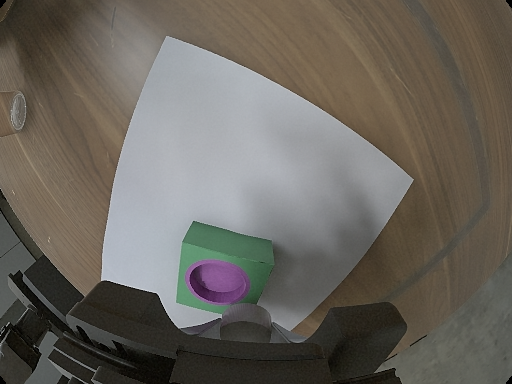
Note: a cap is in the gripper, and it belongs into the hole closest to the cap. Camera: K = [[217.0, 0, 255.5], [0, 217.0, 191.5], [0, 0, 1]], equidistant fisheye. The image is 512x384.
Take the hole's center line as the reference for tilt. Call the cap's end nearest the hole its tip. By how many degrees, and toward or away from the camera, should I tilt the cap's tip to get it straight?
5 degrees, toward the camera.
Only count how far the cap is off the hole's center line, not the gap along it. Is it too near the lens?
No
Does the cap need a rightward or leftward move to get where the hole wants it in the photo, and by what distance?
Leftward, 24.5 mm
